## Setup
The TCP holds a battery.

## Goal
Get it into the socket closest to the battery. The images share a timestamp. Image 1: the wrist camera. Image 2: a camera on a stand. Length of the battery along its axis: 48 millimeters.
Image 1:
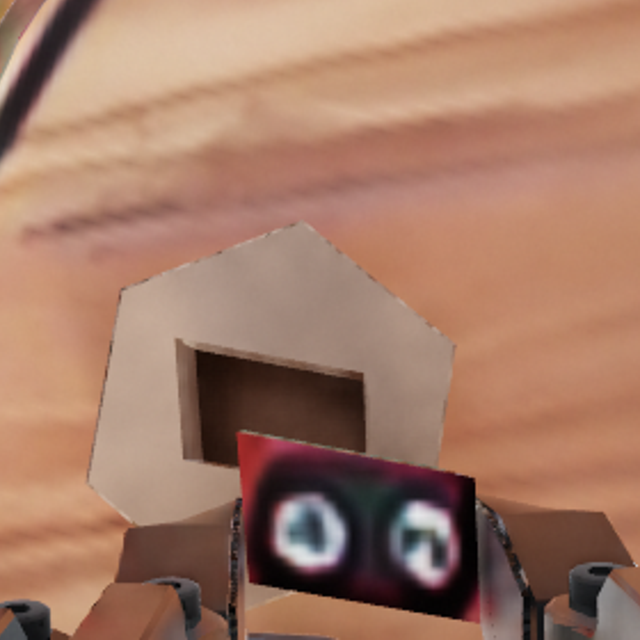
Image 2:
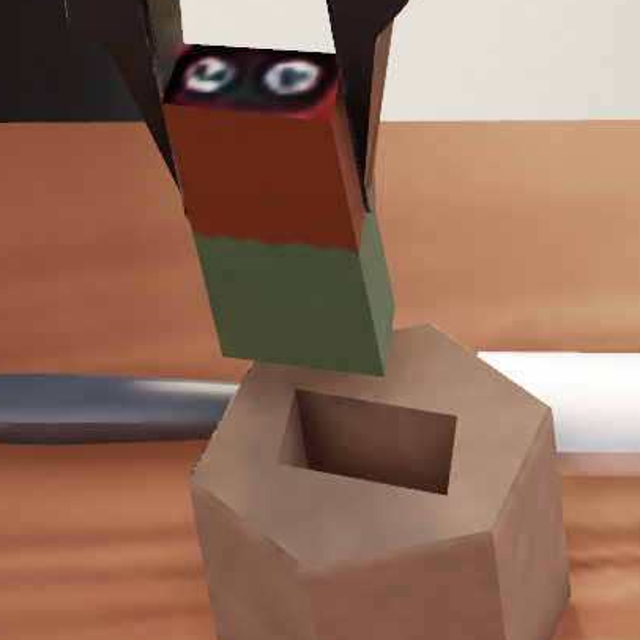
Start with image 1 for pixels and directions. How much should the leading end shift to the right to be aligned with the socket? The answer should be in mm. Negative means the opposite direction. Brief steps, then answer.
Leading end at [342, 507], socket at [270, 414]
Gap along the axis ≈ 9.8 mm
Pushed straight in, it lands at [343, 506]
Its miss has a component of 73.2 px to the right
Scale that way ≈ 7.18 px/mm
Offset = 73.2 / 7.18 = 10.2 mm
Answer: -10.2
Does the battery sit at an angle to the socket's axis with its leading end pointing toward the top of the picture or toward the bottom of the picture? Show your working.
Leading end at [342, 507]
30 mm back along its center line: [351, 520]
If it were straight, that would be at [335, 513]
The difference has a component of 6.9 px toward the bottom of the picture
At about 8.61 px/mm, that's 6.9 / 8.61 = 0.8 mm
Its tail end leans asin(0.8 / 30) = 2° that way, so its leading end points toward the top of the picture
Answer: up
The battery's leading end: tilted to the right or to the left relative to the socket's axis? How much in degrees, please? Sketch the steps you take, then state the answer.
Leading end at [342, 507]
30 mm back along its center line: [351, 520]
If it were straight, that would be at [335, 513]
The difference has a component of 16.1 px to the right
At about 8.48 px/mm, that's 16.1 / 8.48 = 1.9 mm
Its tail end leans asin(1.9 / 30) = 4° that way, so its leading end points to the left
Answer: 4° left
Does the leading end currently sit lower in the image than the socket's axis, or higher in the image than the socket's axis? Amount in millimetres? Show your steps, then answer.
Leading end at [342, 507], socket at [270, 414]
Gap along the axis ≈ 9.8 mm
Pushed straight in, it lands at [343, 506]
Its miss has a component of 92.2 px toward the bottom of the picture
Scale that way ≈ 7.28 px/mm
Offset = 92.2 / 7.28 = 12.7 mm
Answer: 12.7 mm lower
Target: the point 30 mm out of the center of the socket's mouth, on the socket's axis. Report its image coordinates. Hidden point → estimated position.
[254, 408]
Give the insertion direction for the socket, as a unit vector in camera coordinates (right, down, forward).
[0.09, 0.16, 0.98]
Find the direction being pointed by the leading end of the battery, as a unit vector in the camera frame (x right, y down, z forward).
[0.03, 0.14, 0.99]
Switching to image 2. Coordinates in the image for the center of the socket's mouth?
[369, 441]
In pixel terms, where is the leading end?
[311, 333]
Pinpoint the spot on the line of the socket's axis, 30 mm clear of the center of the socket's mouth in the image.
[348, 290]
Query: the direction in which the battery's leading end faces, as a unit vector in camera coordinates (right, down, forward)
[0.17, 0.75, 0.64]
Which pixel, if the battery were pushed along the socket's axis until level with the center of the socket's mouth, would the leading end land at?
[318, 381]
